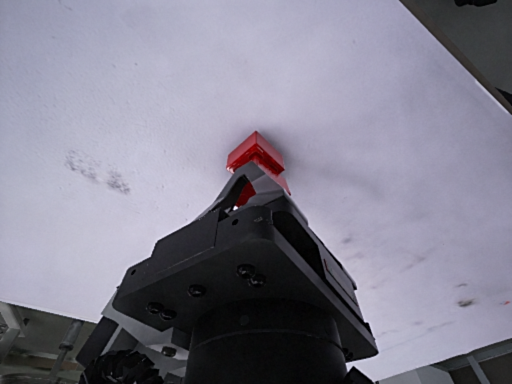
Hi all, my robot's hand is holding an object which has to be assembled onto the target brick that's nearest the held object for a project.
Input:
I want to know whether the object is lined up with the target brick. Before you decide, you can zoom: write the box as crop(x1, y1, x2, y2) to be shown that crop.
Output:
crop(200, 110, 310, 220)
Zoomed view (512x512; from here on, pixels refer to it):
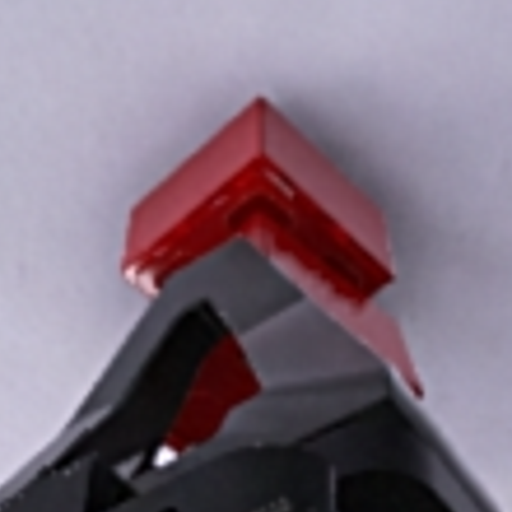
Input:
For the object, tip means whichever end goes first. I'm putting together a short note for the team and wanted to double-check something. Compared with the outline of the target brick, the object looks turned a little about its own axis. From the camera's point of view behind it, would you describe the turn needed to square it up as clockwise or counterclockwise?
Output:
Clockwise
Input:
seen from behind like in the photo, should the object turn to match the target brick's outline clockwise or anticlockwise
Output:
clockwise
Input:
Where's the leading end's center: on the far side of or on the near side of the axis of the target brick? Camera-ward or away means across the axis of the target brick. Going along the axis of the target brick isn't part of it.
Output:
far side
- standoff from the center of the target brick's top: 5 mm
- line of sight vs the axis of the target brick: 34°
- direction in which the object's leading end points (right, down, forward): [-0.10, -0.58, 0.81]
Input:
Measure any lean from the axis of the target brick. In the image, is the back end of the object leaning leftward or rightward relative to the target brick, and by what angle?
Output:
Rightward, 6°
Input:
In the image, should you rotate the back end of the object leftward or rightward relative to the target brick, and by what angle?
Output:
Leftward, 6°
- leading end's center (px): (262, 335)
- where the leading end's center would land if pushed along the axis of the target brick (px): (262, 317)
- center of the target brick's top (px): (258, 282)
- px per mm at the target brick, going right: 6.4
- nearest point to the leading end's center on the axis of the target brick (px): (258, 300)
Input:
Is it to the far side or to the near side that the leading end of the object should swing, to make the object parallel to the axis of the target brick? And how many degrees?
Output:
3° to the near side
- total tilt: 7°
